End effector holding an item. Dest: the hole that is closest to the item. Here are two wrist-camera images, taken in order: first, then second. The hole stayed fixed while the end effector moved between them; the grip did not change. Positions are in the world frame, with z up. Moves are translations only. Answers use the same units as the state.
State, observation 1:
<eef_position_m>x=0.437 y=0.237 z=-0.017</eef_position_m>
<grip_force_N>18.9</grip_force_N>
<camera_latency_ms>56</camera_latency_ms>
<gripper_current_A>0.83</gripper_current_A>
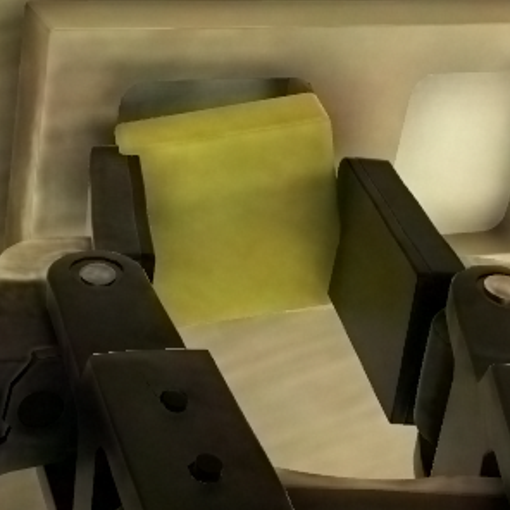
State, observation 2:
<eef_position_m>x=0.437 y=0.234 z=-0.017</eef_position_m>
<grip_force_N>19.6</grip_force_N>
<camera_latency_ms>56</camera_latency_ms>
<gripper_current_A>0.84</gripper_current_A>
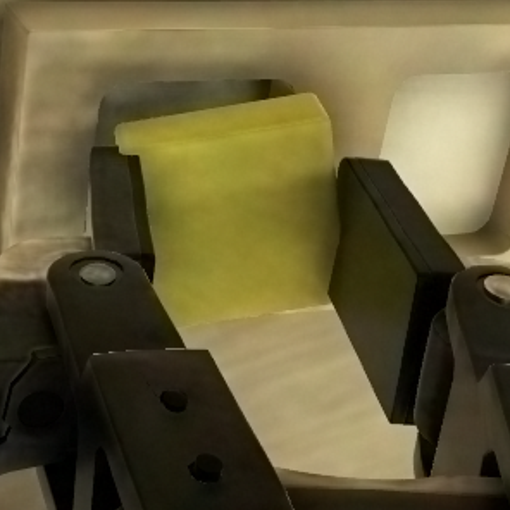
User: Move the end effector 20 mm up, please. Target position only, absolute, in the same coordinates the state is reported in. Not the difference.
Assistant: x=0.437 y=0.234 z=0.003

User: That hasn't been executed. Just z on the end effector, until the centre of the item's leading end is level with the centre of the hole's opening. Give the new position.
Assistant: x=0.437 y=0.234 z=-0.025

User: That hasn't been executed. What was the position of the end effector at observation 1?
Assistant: x=0.437 y=0.237 z=-0.017
